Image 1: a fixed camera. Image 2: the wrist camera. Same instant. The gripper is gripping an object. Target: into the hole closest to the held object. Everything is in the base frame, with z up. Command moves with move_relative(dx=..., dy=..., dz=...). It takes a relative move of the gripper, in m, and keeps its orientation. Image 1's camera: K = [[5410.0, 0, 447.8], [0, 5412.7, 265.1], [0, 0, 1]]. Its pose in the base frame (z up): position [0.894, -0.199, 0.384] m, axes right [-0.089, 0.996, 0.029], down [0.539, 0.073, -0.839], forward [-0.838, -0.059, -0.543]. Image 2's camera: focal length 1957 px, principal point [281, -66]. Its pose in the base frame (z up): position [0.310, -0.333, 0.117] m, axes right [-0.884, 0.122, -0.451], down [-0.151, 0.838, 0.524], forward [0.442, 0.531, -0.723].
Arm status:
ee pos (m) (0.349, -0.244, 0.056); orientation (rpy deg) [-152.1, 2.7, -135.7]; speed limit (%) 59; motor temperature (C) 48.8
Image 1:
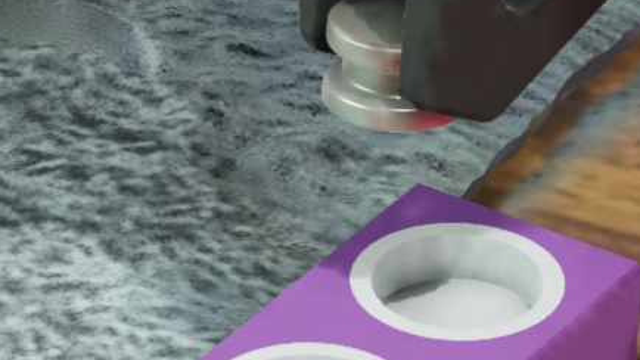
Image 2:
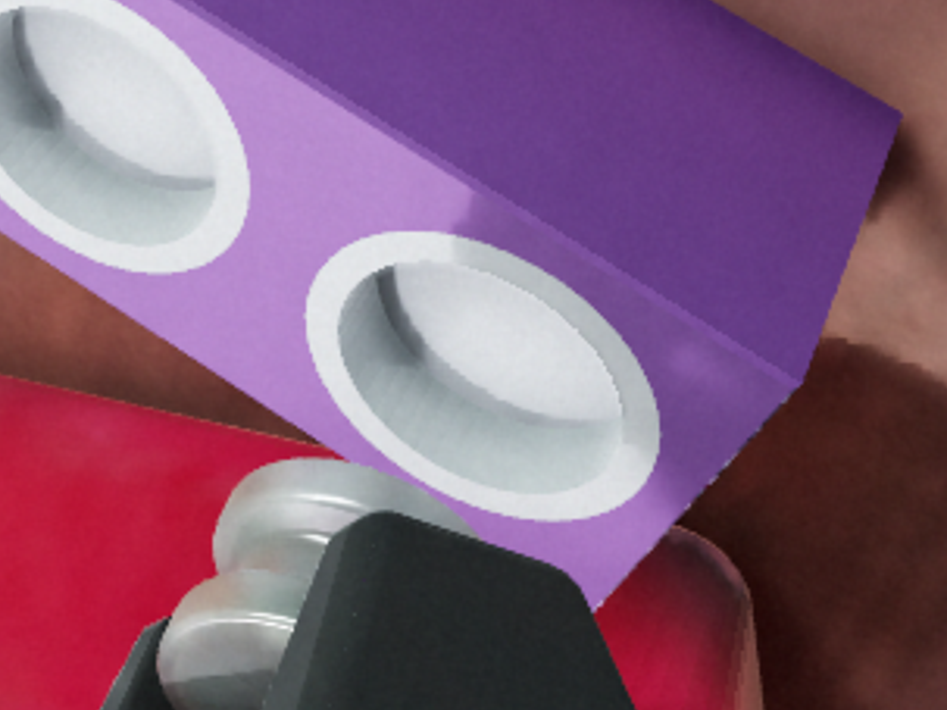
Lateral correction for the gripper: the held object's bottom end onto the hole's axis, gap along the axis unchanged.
move_relative(dx=0.003, dy=0.009, dz=0.000)

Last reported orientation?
[-152.1, 2.7, -135.7]

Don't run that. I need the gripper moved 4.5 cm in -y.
move_relative(dx=0.000, dy=-0.045, dz=0.000)
